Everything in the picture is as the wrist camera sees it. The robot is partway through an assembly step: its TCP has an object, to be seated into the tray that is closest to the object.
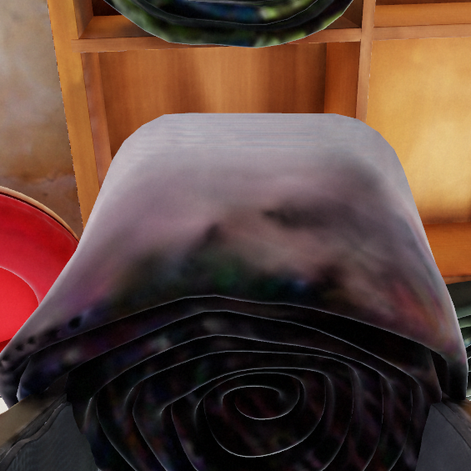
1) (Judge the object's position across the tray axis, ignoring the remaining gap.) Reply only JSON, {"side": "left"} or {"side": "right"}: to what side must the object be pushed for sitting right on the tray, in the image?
{"side": "left"}

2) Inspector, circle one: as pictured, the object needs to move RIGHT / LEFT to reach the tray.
Left

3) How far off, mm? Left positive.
-3 mm

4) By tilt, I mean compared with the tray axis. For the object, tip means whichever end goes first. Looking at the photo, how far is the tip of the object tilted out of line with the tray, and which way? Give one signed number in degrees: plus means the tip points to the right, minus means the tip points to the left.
9°

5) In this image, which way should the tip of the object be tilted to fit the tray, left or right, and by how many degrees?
Left, 9 degrees

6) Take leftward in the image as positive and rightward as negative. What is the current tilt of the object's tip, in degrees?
-9°

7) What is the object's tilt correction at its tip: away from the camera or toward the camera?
The tip needs 7° away from the camera.

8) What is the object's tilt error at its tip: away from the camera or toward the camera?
The tip is off by 7° toward the camera.

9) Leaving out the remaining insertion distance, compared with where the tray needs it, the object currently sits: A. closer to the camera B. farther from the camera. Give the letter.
B

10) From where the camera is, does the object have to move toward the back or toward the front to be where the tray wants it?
front
